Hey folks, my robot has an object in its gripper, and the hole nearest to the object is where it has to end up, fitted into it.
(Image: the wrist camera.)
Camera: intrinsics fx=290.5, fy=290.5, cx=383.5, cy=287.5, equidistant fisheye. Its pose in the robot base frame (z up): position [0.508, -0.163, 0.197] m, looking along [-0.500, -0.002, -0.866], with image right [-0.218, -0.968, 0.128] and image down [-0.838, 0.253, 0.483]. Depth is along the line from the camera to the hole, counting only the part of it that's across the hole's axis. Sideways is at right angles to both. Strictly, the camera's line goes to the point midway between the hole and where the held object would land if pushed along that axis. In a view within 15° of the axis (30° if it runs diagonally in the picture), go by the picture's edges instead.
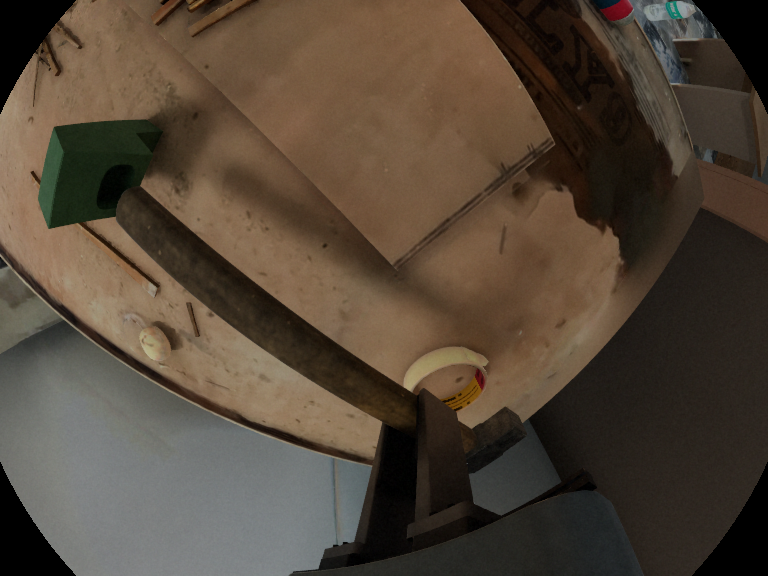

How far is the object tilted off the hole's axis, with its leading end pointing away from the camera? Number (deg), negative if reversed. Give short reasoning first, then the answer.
If it were straight, the object would be seen about 47° from end-on
It's seen about 54° from end-on
Its tail end leans 54 - 47 = 7° further from the camera, so its leading end points nearer to the camera
So: -7

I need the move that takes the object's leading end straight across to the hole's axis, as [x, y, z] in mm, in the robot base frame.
[2.1, -1.2, 2.8]

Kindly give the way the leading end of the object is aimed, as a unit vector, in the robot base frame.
[0.79, 0.59, -0.16]

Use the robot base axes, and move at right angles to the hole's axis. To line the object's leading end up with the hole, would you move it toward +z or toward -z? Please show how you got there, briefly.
Move toward the bottom of the picture ≈ 0.4 mm, along [-0.24, 0.73, 0.64]
Move further from the camera ≈ -3.6 mm, along [-0.60, 0.41, -0.69]
z: 0.4 × 0.64 + -3.6 × -0.69 = 2.7 mm
So: +z

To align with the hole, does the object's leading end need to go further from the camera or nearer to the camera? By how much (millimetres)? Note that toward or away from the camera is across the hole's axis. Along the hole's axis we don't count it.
Nearer, 3.6 mm

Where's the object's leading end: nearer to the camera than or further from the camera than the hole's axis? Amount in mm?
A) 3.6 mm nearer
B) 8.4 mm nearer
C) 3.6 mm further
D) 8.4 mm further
C

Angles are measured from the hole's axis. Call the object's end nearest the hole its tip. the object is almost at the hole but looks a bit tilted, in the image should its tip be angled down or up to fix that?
its tip should be angled up.

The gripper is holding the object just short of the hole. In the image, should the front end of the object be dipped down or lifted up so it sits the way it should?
up
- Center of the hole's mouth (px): (115, 187)
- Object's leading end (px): (126, 201)
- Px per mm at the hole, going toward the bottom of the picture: 1.7
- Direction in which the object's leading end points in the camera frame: [-0.76, -0.60, -0.26]
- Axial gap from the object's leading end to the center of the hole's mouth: 12.2 mm
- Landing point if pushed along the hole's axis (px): (118, 190)
